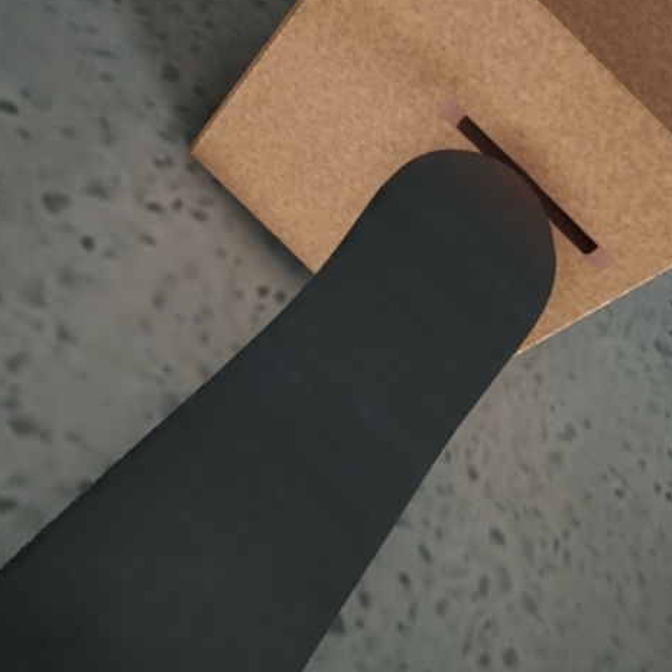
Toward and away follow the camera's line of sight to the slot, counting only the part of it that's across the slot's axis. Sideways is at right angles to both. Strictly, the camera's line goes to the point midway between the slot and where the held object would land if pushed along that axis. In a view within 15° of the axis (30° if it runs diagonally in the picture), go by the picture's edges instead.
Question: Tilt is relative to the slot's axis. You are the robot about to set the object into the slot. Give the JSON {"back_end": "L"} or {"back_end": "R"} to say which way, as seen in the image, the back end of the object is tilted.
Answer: {"back_end": "L"}

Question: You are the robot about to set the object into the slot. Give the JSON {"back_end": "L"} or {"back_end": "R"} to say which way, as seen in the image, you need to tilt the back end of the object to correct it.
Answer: {"back_end": "R"}

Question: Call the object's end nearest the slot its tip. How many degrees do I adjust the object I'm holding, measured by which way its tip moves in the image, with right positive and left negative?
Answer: -1.7°

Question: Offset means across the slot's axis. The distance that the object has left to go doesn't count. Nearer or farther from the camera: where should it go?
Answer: farther

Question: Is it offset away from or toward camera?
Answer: Toward

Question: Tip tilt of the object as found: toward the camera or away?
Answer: As found, the tip is tilted 3.0° toward the camera.

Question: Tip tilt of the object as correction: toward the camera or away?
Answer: As correction, the tip should be tilted 3.0° away from the camera.
